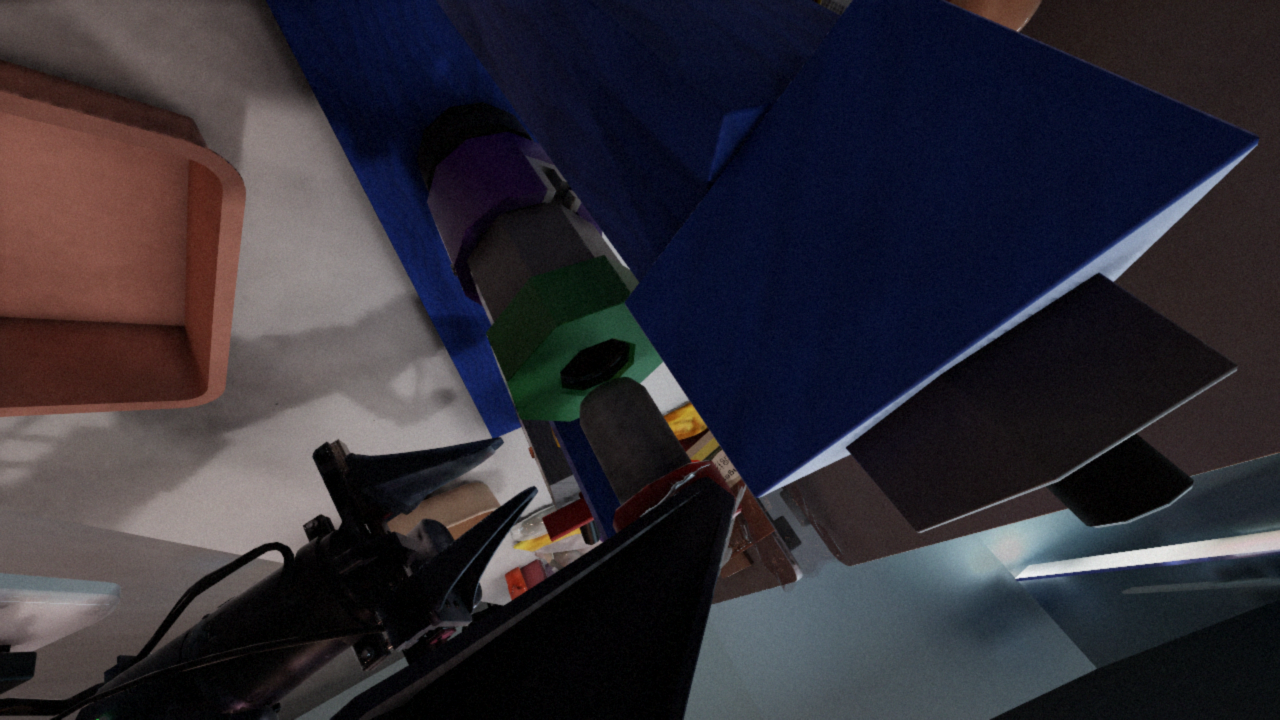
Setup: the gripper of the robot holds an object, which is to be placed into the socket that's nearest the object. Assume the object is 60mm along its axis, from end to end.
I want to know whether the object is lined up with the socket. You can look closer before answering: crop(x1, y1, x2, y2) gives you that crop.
crop(420, 260, 700, 540)
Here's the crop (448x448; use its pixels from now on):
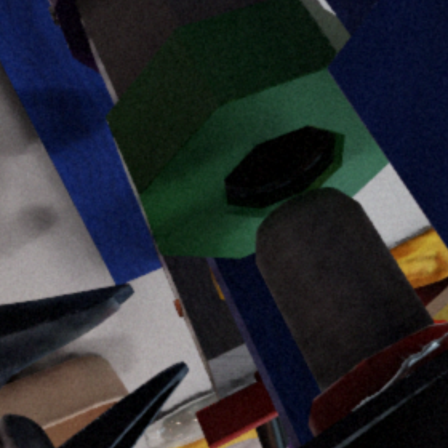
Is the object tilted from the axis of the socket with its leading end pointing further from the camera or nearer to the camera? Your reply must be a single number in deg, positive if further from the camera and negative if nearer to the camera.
-1
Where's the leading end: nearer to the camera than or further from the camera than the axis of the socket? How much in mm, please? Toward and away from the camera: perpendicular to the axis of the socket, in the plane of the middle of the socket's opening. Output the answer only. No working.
2 mm nearer
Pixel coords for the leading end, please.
[299, 217]
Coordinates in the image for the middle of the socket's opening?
[284, 172]
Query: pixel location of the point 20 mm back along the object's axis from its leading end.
[344, 296]
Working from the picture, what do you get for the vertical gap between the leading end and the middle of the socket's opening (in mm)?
13
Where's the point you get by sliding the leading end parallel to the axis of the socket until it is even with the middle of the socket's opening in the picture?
[274, 172]
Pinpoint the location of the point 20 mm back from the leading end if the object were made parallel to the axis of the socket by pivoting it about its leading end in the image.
[344, 296]
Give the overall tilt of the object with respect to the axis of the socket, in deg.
1
